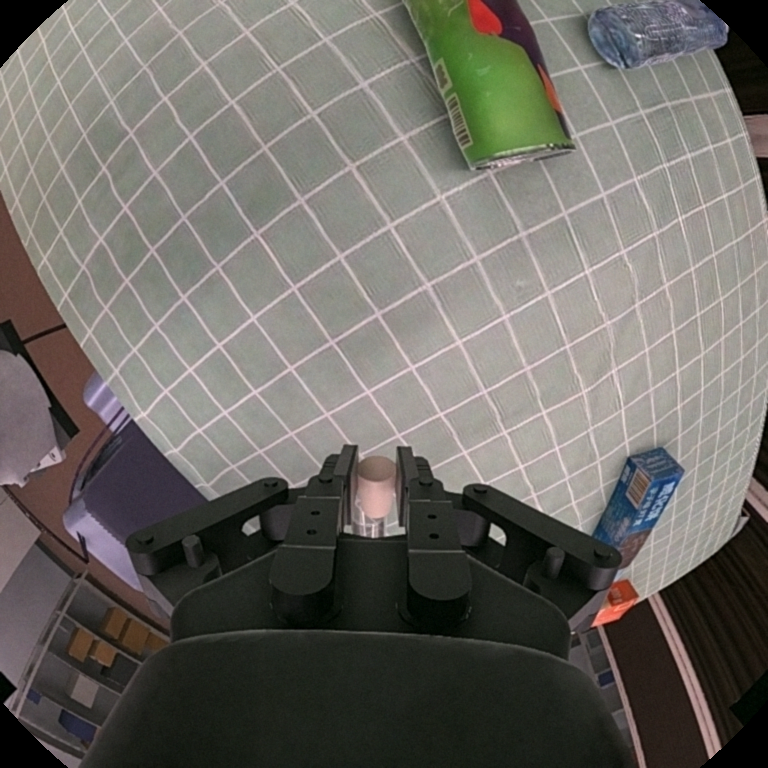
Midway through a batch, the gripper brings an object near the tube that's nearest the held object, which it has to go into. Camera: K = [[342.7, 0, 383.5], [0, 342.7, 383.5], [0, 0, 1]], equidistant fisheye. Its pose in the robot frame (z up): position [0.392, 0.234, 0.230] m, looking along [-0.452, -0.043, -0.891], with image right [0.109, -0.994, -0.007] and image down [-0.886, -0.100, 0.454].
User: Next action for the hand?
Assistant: Shift the object 4.2 mm left and 1.5 mm closer to the camera. Then guide it straight in.
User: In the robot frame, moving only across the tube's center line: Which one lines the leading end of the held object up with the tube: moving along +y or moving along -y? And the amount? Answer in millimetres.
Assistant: +y, 4.1 mm
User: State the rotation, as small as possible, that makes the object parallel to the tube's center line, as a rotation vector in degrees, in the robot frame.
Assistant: [0, 0, 1]
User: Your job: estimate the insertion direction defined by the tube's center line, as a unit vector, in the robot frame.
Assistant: [-1.00, -0.10, -0.01]
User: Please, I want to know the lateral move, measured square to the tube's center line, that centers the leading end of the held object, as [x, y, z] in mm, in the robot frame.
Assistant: [-0.4, 4.1, 1.7]
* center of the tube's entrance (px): (367, 510)
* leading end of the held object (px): (376, 507)
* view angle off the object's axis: 42 degrees
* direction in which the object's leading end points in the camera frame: [-0.03, 0.88, 0.47]
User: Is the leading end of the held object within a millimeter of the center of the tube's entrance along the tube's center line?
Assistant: yes
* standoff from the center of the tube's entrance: 0.7 mm
